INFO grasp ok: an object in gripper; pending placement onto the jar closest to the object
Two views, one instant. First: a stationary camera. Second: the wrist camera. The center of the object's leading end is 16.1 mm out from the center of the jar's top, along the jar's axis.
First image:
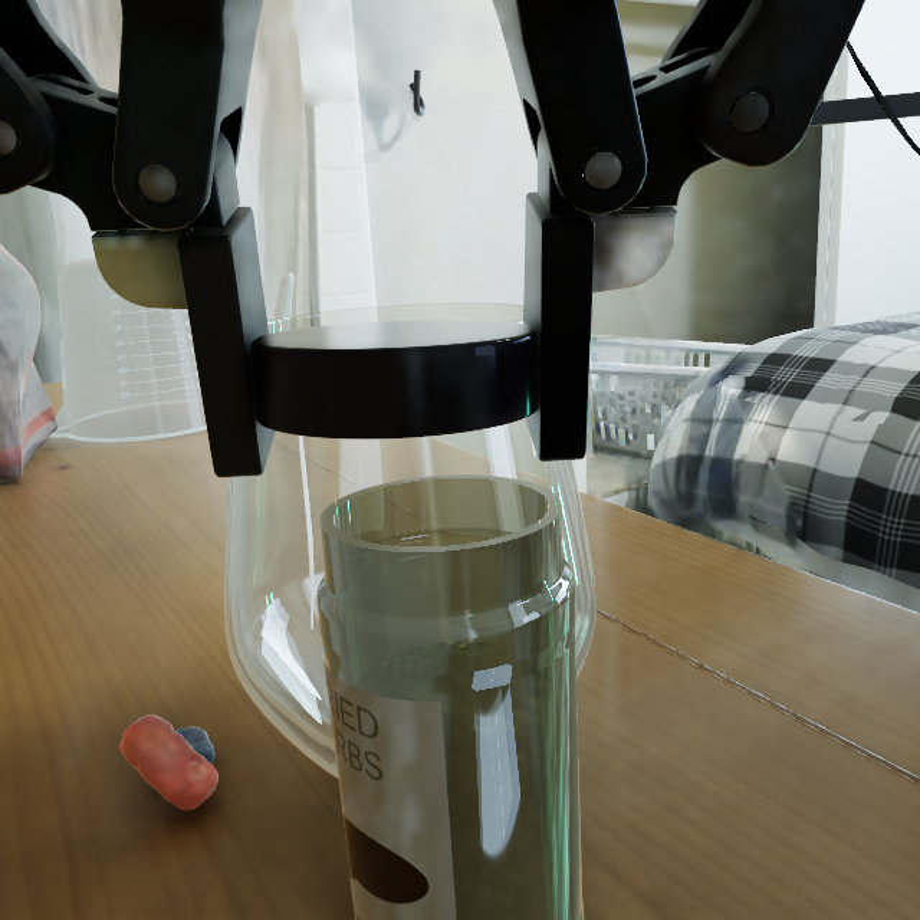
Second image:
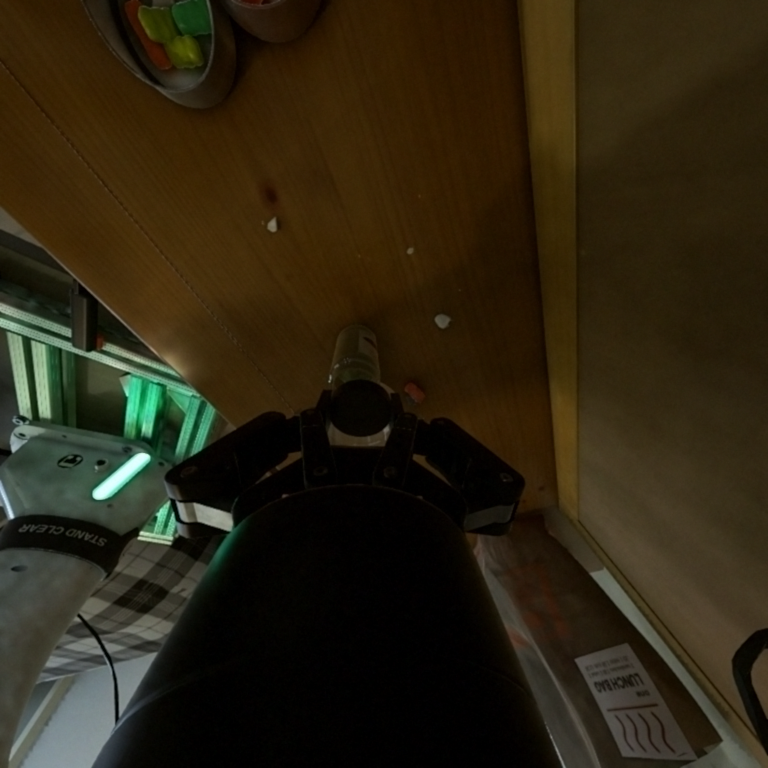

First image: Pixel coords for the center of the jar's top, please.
[441, 508]
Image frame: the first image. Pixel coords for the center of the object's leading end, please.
[399, 409]
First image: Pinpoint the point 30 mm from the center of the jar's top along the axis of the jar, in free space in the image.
[428, 319]
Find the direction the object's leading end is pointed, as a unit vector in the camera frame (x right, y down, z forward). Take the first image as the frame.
[0.03, 0.97, 0.24]
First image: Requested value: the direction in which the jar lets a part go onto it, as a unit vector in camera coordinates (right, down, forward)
[0.06, 0.96, 0.26]
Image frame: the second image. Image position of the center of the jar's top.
[354, 389]
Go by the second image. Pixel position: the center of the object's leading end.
[361, 404]
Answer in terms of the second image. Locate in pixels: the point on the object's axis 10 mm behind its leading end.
[360, 413]
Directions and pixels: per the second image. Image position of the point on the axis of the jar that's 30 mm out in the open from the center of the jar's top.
[352, 414]
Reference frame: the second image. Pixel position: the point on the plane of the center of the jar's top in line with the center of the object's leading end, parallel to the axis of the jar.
[361, 391]
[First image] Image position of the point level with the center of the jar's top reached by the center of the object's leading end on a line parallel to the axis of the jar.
[407, 506]
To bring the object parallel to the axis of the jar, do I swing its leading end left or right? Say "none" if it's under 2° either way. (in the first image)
none
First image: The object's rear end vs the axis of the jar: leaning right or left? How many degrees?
1.4° right
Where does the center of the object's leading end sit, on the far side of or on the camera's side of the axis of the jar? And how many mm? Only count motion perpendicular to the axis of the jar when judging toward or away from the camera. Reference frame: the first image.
2.2 mm to the far side
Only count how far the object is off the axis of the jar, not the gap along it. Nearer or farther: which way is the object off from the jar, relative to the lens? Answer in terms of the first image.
Farther
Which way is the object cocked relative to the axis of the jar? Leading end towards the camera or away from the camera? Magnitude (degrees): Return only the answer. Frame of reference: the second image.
1.1° towards
